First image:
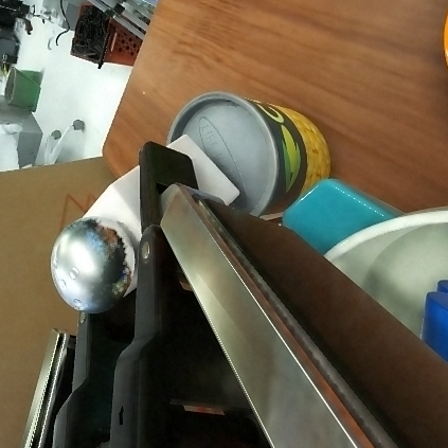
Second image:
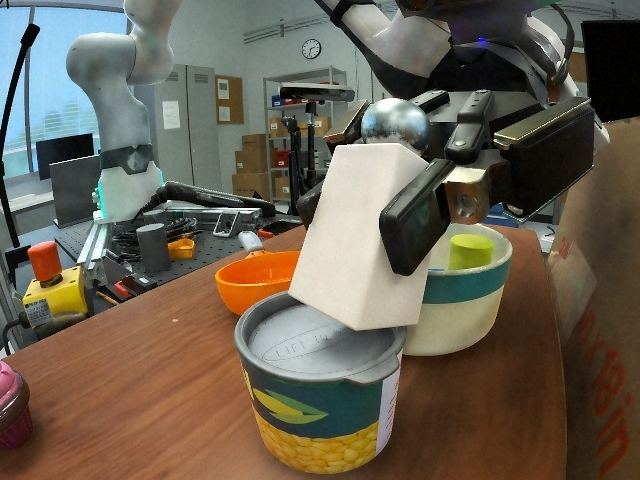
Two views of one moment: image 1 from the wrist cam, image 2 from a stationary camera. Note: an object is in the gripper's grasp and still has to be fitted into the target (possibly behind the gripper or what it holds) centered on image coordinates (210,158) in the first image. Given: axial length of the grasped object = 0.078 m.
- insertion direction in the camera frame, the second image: [0.04, 0.95, 0.31]
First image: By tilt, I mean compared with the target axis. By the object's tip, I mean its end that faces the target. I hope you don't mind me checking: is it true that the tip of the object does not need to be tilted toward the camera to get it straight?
No
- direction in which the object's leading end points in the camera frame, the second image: [-0.24, 0.97, 0.04]
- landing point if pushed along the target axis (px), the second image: x=352, y=330
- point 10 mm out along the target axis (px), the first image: x=197, y=157
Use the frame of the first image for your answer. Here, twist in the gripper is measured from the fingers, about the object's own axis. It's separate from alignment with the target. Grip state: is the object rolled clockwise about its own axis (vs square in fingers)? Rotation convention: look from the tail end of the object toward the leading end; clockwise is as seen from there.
yes
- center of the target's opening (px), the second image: x=320, y=322
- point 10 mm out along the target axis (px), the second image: x=319, y=299
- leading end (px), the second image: x=353, y=311
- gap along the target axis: 8.0 mm
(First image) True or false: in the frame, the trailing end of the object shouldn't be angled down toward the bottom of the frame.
True
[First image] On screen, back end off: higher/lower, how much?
Lower, 18°
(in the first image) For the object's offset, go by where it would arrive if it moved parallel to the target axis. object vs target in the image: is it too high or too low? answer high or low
low
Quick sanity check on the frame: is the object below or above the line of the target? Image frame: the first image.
Below
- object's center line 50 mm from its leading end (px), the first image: x=126, y=233
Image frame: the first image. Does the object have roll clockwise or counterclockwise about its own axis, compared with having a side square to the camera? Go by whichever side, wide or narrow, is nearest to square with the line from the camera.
counterclockwise
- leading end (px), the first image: x=190, y=182
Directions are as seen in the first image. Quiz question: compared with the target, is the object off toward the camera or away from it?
Away from it
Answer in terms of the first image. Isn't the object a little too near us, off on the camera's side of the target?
No
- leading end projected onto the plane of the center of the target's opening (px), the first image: x=201, y=181
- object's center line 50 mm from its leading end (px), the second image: x=386, y=174
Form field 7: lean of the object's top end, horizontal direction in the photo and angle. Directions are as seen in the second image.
Right, 15°
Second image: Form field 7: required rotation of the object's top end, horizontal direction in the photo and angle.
Left, 15°
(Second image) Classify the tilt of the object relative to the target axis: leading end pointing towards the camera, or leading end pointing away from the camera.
towards
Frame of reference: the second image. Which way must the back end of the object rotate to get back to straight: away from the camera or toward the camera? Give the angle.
Toward the camera, 16°
